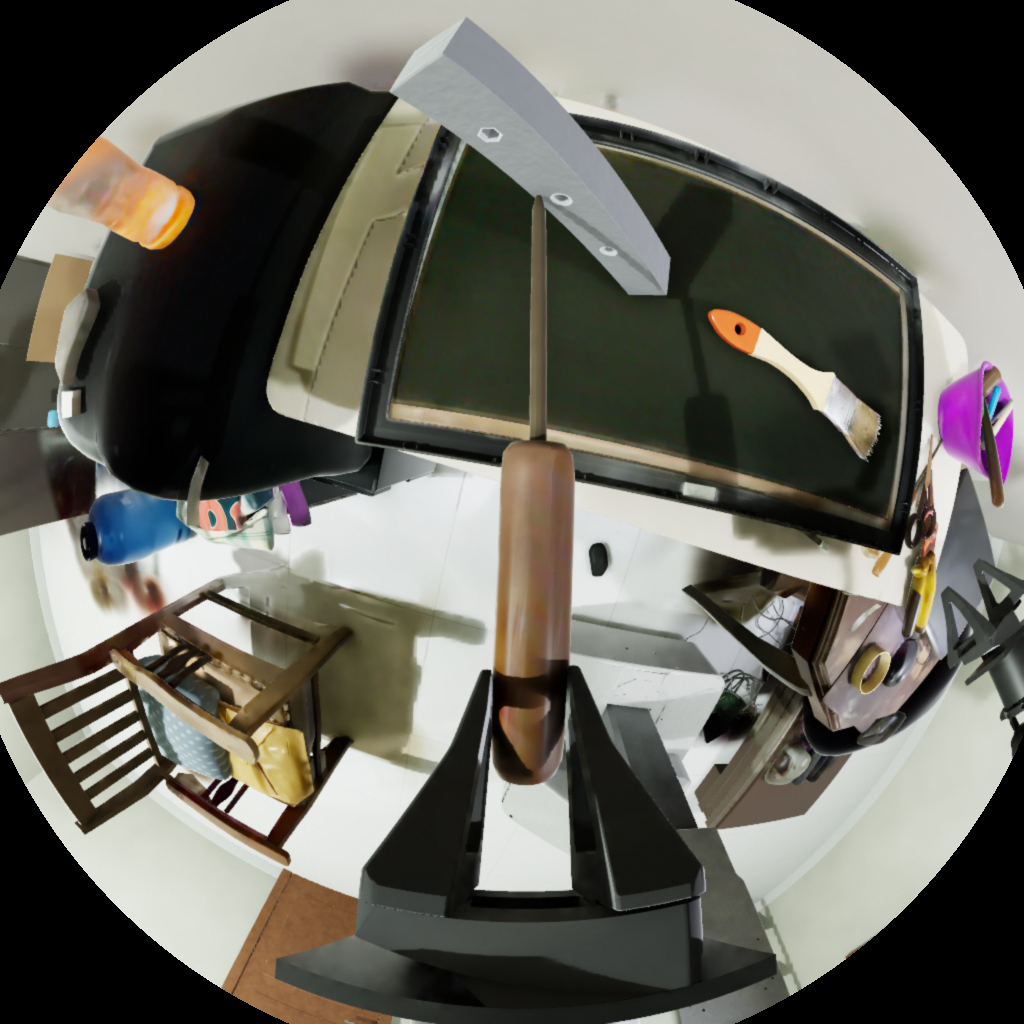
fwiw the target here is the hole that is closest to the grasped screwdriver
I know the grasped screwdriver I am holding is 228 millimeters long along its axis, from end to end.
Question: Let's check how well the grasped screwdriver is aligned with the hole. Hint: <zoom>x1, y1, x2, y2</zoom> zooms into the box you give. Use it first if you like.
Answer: <zoom>480, 150, 600, 270</zoom>
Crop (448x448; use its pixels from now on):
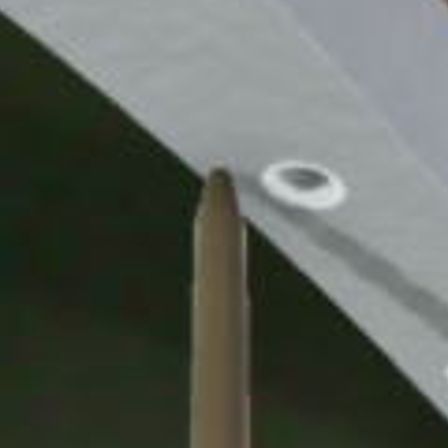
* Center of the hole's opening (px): [303, 185]
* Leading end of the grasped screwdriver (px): [219, 174]
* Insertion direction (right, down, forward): [0.18, -0.97, -0.17]
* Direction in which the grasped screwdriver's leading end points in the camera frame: [0.03, -1.00, -0.01]
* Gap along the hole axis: 1.6 mm
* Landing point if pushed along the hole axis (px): [221, 164]
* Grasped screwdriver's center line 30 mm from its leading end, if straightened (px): [172, 386]

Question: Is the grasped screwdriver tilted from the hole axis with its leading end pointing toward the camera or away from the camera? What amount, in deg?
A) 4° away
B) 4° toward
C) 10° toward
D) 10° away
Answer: D

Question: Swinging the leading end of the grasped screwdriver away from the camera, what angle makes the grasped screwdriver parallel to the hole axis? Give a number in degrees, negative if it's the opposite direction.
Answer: -10

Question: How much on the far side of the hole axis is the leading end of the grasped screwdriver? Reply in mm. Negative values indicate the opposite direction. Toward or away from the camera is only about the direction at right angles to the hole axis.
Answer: -1.1

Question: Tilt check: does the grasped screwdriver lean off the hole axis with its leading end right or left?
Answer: Left

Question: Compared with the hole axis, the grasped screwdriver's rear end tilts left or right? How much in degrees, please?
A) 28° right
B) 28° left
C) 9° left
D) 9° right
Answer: D
